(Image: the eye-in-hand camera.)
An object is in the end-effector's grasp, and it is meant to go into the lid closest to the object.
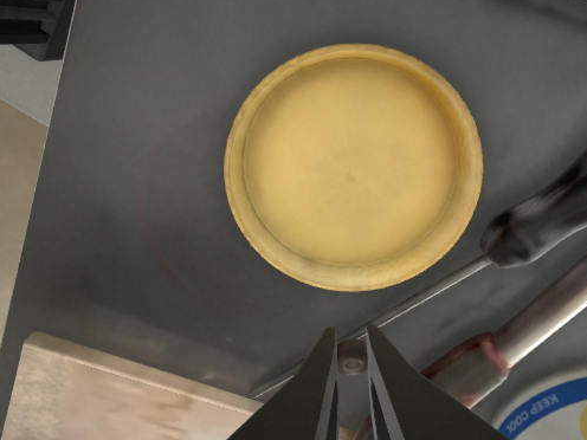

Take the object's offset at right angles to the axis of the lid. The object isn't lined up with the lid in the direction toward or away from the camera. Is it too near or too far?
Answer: Too far

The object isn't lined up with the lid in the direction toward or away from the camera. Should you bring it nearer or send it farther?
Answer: Nearer

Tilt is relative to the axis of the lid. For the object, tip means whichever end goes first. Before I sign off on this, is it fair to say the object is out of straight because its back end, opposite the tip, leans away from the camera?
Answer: Yes

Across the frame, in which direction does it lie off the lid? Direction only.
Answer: left

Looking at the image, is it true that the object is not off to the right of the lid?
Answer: Yes
